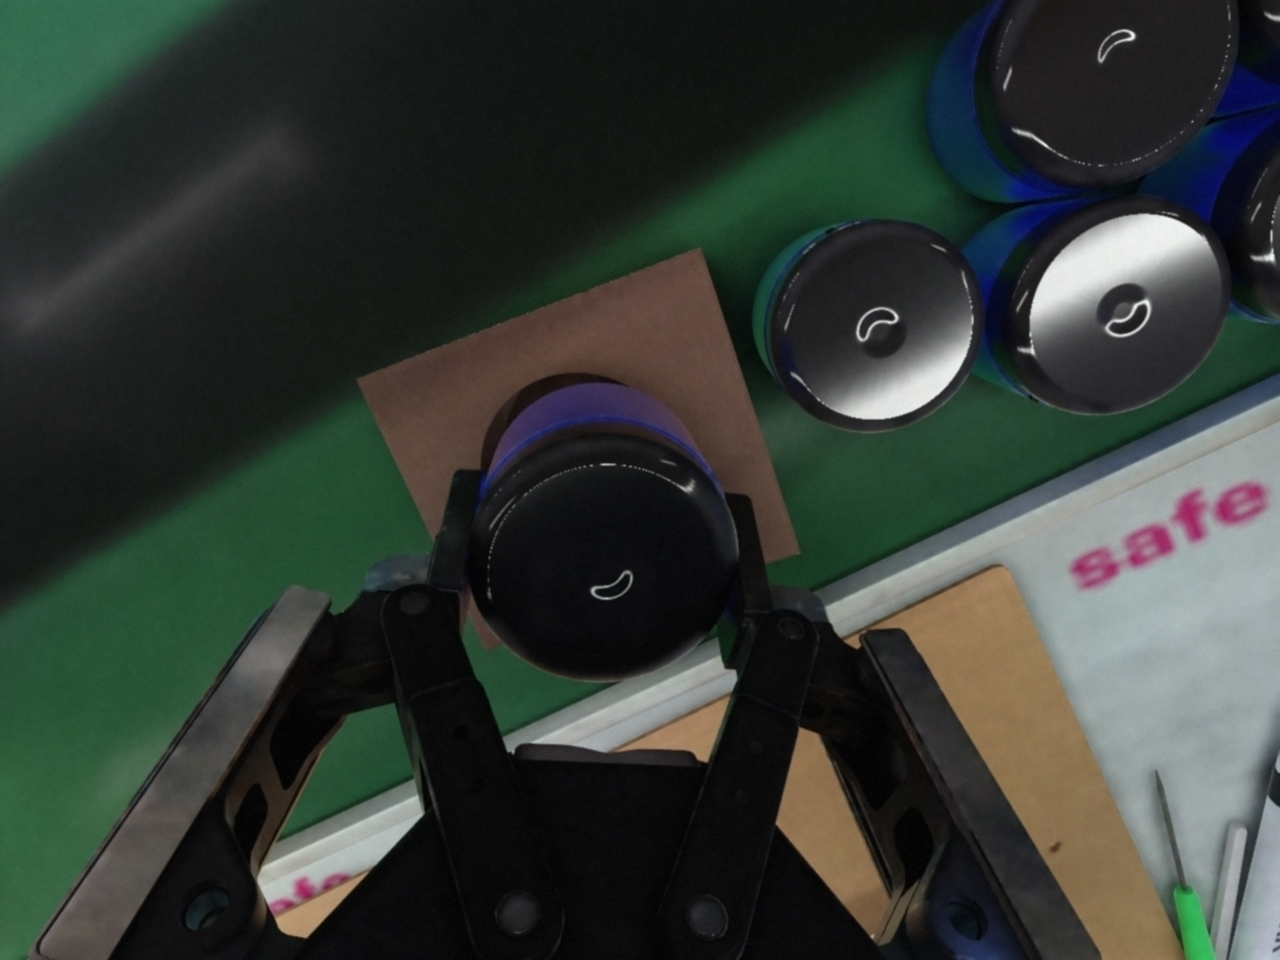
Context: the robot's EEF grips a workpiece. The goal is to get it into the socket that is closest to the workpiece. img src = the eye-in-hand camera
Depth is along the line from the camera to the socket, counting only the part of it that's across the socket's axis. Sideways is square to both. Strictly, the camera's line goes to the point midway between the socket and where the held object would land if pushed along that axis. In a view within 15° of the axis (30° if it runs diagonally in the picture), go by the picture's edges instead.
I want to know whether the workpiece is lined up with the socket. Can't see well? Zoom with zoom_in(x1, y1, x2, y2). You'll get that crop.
zoom_in(340, 310, 730, 700)
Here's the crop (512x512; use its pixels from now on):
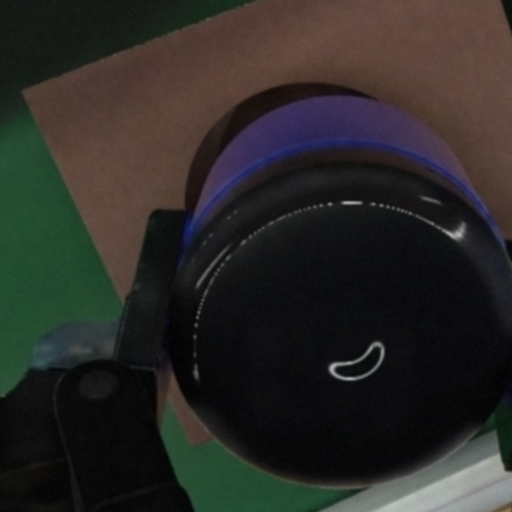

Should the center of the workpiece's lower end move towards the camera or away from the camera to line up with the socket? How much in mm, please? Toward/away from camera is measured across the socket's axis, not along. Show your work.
Leading end at (338, 232), socket at (314, 213)
Gap along the axis ≈ 15.4 mm
Pushed straight in, it lands at (345, 211)
Its miss has a component of 13.5 px towards the camera
Scale that way ≈ 4.18 px/mm
Offset = 13.5 / 4.18 = 3.2 mm
Answer: Away, 3.2 mm

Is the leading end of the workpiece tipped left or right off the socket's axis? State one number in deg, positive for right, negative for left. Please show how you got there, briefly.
Leading end at (338, 232)
50 mm back along its center line: (348, 336)
If it were straight, that would be at (304, 327)
The difference has a component of 43.4 px right
At about 6.16 px/mm, that's 43.4 / 6.16 = 7.0 mm
Its back end leans asin(7.0 / 50) = 8° that way, so its leading end points left
Answer: -8

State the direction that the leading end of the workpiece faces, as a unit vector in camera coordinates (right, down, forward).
[-0.09, -0.33, 0.94]
